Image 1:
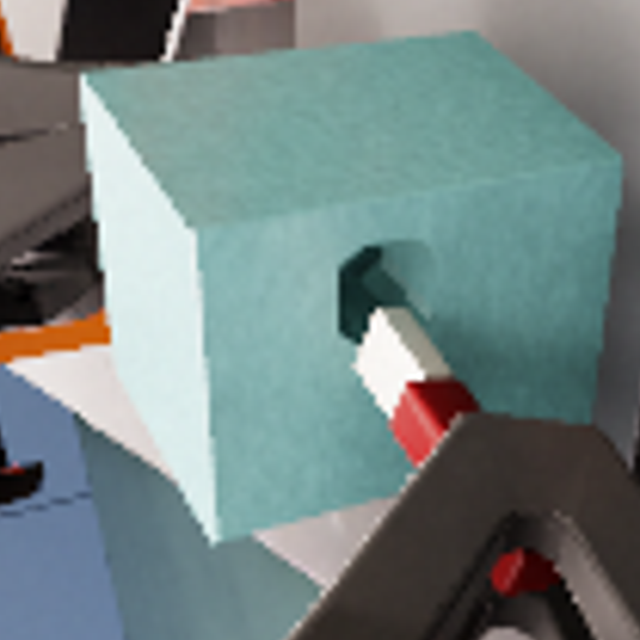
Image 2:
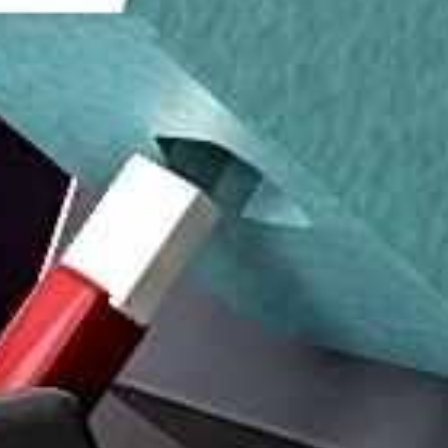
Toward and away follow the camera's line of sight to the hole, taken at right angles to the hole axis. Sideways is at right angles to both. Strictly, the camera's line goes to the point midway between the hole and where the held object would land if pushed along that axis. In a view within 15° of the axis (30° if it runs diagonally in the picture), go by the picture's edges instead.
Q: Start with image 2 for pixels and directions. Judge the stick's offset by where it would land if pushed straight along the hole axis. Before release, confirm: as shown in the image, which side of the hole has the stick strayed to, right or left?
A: Left

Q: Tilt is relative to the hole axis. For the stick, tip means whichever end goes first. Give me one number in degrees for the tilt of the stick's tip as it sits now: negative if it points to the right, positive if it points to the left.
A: -3°

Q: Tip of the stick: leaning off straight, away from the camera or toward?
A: Toward

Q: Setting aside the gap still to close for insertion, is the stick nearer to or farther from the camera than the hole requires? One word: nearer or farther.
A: farther

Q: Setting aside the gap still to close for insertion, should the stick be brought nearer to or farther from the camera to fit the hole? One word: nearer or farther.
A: nearer

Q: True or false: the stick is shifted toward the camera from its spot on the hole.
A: False
